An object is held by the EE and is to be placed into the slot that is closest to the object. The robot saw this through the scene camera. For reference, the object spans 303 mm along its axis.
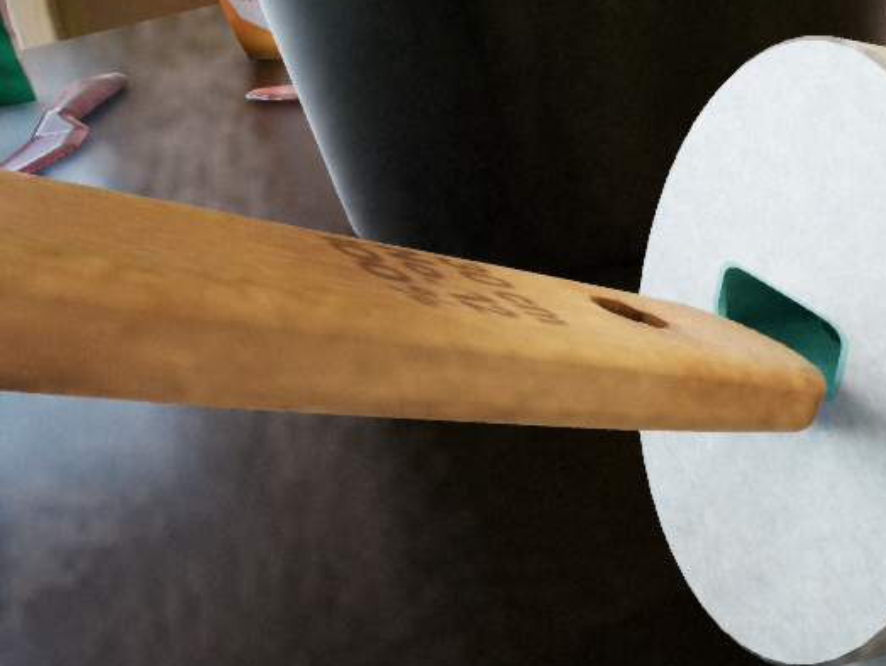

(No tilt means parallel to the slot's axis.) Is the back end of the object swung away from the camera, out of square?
No

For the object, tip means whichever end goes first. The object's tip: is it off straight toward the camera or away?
Away, by 19°.

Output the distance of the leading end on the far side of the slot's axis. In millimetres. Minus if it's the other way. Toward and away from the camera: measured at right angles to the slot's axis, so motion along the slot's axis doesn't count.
-0.9

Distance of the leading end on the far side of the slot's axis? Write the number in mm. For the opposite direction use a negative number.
-0.9

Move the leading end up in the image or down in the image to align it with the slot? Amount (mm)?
Up, 3.8 mm

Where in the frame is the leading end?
(761, 370)

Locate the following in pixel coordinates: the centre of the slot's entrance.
(773, 330)

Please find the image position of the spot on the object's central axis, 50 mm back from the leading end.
(290, 300)

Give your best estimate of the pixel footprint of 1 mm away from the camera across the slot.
5.5

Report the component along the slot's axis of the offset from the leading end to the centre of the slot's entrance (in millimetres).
1.9 mm

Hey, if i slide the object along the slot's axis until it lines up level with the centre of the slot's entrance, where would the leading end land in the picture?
(777, 370)
